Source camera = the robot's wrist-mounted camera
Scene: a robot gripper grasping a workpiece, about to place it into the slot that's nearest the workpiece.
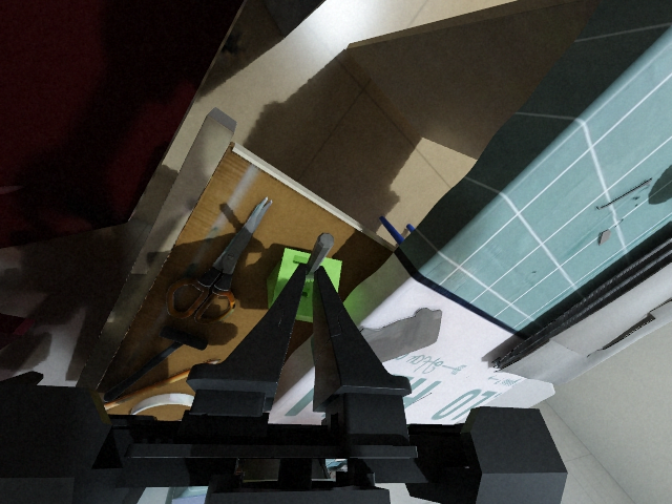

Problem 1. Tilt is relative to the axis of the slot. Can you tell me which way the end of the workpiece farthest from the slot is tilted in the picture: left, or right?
Left
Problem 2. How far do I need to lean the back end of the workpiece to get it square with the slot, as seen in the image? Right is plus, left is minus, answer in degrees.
3°
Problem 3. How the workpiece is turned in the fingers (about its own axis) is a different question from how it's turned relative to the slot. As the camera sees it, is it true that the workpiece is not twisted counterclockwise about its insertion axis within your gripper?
No
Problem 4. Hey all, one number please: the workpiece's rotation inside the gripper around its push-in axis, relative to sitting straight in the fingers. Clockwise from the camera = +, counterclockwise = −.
-6°
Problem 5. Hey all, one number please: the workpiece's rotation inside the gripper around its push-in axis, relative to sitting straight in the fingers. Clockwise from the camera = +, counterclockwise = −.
-6°
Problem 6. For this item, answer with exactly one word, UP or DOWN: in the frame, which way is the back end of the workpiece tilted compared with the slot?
DOWN
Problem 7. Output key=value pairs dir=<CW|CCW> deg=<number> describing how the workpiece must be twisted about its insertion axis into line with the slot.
dir=CW deg=10
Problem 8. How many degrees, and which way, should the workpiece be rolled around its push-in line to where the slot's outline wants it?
10° clockwise.
